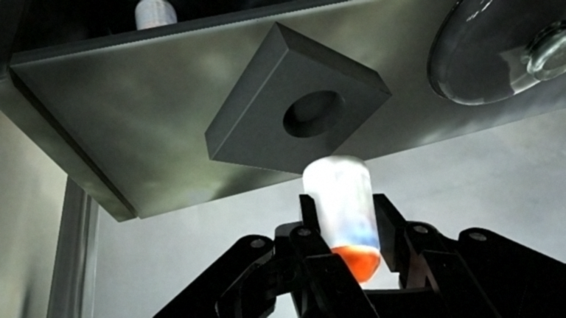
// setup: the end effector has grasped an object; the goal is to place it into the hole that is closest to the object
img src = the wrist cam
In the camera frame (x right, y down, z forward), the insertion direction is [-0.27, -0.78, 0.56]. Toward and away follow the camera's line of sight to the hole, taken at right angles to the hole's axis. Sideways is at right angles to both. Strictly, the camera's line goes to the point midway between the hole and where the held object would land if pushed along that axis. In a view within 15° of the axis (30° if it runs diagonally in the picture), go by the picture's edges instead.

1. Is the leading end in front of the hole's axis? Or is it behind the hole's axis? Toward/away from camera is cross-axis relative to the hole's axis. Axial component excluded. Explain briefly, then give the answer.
Leading end at (334, 172), hole at (314, 115)
Gap along the axis ≈ 29.4 mm
Pushed straight in, it lands at (316, 132)
Its miss has a component of 16.0 px away from the viewer
Scale that way ≈ 1.07 px/mm
Offset = 16.0 / 1.07 = 15.0 mm
So: behind

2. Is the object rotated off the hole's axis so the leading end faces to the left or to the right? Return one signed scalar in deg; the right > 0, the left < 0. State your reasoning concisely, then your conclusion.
Leading end at (334, 172)
30 mm back along its center line: (342, 224)
If it were straight, that would be at (356, 221)
The difference has a component of 14.3 px to the left
At about 2.05 px/mm, that's 14.3 / 2.05 = 7.0 mm
Its rear end leans asin(7.0 / 30) = 13° that way, so its leading end points to the right
So: 13

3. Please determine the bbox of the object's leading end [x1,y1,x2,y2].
[302, 154, 367, 187]

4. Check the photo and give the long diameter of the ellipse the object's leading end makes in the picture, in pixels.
65

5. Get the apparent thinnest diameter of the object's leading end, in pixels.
33

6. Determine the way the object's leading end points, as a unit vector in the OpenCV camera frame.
[-0.04, -0.84, 0.55]

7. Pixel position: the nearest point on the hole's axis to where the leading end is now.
(333, 157)
